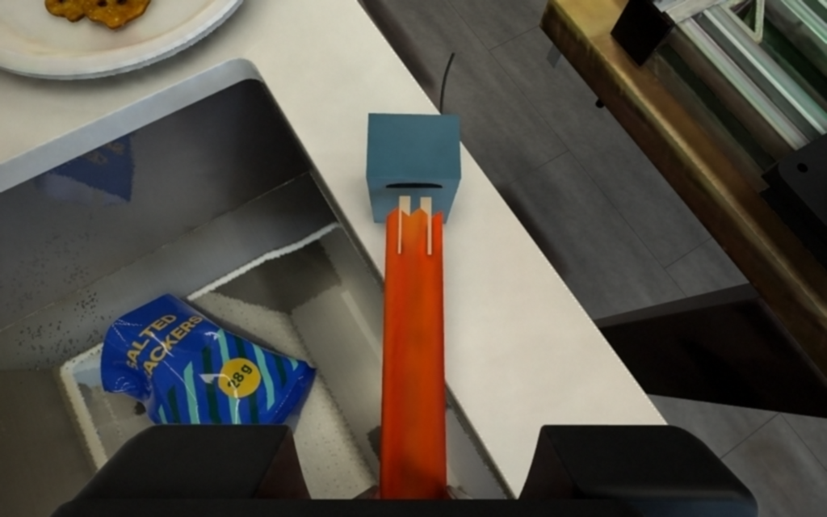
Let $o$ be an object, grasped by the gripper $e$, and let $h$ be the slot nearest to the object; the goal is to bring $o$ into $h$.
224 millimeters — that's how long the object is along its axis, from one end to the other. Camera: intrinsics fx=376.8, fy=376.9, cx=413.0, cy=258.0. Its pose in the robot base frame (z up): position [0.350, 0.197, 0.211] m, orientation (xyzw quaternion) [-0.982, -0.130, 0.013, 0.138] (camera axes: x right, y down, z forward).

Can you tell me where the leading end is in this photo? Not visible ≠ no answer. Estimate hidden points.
(415, 197)
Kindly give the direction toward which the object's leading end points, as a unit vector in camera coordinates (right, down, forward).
[0.01, -0.96, 0.27]
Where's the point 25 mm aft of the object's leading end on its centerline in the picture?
(414, 248)
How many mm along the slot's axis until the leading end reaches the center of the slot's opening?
5.5 mm
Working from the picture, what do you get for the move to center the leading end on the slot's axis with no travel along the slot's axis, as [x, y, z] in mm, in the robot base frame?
[-0.6, -0.2, 1.5]
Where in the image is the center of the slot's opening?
(414, 185)
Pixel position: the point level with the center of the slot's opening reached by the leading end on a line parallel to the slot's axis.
(415, 186)
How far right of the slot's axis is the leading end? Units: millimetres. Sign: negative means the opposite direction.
0.6
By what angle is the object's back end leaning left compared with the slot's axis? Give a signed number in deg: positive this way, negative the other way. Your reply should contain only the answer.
1
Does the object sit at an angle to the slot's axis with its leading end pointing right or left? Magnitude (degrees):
1 deg right
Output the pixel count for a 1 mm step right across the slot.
2.1
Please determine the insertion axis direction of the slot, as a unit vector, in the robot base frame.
[-0.26, 0.97, 0.00]
